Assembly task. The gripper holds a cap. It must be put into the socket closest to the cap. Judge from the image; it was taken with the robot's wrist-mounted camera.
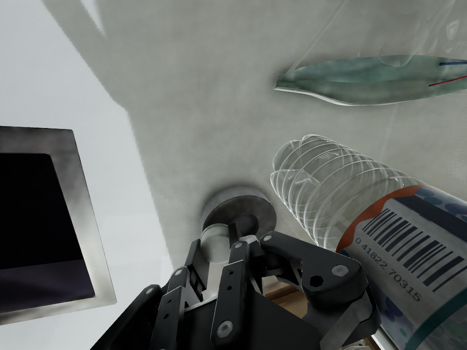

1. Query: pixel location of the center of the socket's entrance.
(241, 228)
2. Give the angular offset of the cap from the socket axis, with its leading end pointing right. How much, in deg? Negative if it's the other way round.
+6.6
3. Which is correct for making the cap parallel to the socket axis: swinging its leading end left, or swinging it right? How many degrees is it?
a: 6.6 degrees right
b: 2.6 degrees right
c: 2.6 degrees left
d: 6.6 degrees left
d
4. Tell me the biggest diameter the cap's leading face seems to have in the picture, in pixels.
35
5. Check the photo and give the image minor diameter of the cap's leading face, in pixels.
29
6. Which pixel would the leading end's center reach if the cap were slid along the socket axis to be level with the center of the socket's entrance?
(217, 233)
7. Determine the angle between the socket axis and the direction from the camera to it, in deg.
44.2
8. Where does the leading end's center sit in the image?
(218, 238)
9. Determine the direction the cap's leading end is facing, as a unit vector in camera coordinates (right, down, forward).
[-0.10, -0.34, 0.94]
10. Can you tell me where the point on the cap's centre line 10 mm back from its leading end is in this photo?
(219, 245)
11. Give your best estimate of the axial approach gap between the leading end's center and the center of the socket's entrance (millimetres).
6
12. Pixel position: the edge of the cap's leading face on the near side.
(213, 223)
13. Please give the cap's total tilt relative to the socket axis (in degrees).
10.8
